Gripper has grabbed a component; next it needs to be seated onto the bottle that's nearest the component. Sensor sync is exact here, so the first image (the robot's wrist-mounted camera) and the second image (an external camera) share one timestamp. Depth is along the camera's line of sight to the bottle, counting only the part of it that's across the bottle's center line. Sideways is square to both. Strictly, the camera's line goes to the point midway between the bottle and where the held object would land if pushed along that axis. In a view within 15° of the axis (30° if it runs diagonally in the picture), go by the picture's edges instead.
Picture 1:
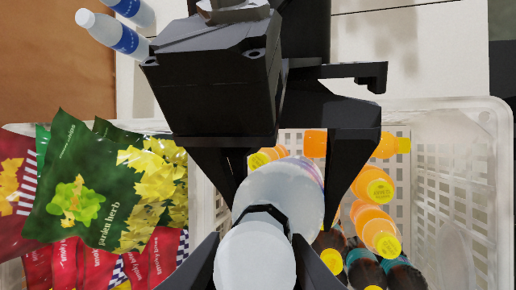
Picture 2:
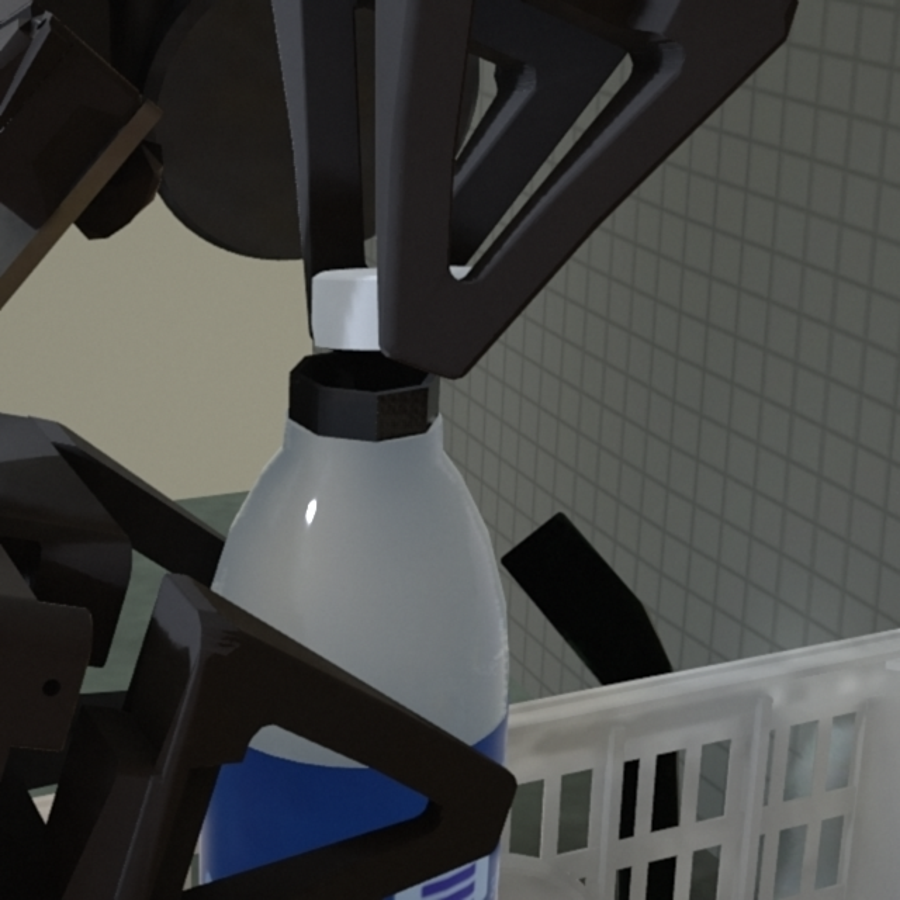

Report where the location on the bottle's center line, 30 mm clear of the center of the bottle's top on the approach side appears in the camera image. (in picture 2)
(368, 190)

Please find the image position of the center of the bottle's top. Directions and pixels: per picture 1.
(259, 237)

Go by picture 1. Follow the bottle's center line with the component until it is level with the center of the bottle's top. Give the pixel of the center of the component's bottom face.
(257, 253)

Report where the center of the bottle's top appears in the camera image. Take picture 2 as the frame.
(364, 369)

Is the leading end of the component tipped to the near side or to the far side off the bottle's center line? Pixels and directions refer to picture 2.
near side

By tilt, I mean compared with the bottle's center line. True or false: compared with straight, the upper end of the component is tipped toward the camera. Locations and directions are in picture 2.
False

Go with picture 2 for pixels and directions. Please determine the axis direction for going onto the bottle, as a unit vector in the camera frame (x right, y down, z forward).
[-0.03, 0.94, 0.33]

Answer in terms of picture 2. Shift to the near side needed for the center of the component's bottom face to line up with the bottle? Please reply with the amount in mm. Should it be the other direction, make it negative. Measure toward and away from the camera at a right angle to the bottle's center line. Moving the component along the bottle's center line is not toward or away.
2.0

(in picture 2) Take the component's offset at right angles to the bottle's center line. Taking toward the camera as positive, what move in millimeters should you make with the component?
2.0 mm

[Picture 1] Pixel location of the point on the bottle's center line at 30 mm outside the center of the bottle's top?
(238, 272)

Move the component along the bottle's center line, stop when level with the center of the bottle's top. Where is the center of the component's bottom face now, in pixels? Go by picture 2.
(403, 367)

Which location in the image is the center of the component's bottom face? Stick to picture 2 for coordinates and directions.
(404, 342)

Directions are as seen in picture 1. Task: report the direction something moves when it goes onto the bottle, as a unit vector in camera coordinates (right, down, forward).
[0.22, 0.00, 0.98]

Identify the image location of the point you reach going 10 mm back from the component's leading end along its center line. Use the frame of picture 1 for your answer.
(254, 271)

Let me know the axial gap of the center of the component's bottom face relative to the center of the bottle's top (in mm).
4.4 mm

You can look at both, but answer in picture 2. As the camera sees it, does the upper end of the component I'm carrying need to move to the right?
Yes

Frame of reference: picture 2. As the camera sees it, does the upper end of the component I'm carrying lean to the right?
No

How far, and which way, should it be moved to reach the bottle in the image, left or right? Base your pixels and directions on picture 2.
6.4 mm left

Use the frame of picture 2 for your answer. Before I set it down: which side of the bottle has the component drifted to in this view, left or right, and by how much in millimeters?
Right, 6.4 millimeters

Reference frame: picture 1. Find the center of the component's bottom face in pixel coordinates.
(255, 257)
